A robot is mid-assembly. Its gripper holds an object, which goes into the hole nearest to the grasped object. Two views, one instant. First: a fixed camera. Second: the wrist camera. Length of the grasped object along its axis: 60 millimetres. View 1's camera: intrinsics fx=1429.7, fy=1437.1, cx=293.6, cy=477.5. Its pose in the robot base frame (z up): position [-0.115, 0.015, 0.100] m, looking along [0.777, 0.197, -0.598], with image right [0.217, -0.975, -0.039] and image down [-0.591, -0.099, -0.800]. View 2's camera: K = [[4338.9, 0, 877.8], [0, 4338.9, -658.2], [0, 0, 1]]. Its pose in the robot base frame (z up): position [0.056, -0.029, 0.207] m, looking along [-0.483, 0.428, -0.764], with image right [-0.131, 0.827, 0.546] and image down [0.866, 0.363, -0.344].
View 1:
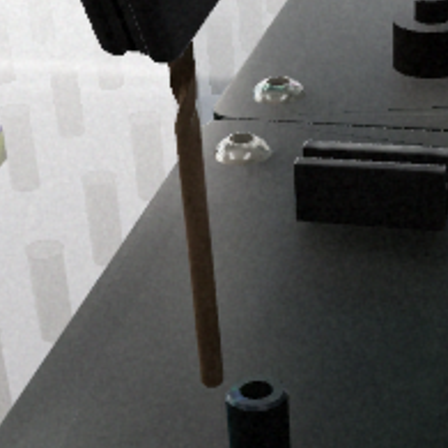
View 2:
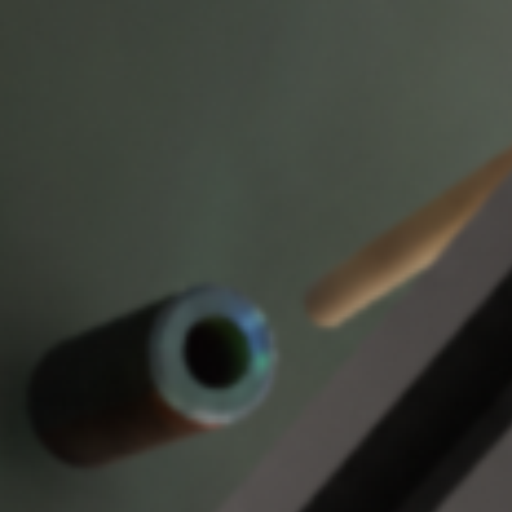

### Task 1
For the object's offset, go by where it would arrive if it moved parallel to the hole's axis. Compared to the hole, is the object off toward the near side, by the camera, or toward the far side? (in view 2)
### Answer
Toward the far side, 4.7 mm.

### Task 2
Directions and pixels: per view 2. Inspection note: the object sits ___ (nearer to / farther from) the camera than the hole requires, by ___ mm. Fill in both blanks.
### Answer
Farther from, 4.7 mm

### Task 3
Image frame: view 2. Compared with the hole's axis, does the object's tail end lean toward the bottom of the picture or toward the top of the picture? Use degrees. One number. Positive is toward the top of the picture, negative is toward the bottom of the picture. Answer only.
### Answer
+6

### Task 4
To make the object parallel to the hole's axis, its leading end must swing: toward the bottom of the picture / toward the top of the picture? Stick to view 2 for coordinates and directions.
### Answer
up

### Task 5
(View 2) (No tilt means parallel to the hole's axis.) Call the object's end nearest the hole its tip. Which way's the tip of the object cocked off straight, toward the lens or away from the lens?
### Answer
Toward

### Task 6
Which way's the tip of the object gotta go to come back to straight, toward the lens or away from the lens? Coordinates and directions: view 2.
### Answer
Away
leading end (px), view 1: x=212, y=381
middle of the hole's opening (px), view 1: x=256, y=390
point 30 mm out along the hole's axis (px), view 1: x=237, y=109
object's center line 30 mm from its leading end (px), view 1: x=186, y=110
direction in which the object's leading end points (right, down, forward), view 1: [0.04, 0.72, 0.69]
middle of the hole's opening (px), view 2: x=216, y=352
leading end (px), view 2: x=322, y=304
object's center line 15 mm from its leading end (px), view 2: x=472, y=204
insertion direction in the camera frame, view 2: [-0.55, 0.34, 0.76]
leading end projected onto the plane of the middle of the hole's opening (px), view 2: x=298, y=313
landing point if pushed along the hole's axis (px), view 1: x=214, y=402

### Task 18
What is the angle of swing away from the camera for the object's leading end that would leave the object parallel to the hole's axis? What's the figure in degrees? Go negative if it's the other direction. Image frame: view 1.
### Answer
-7
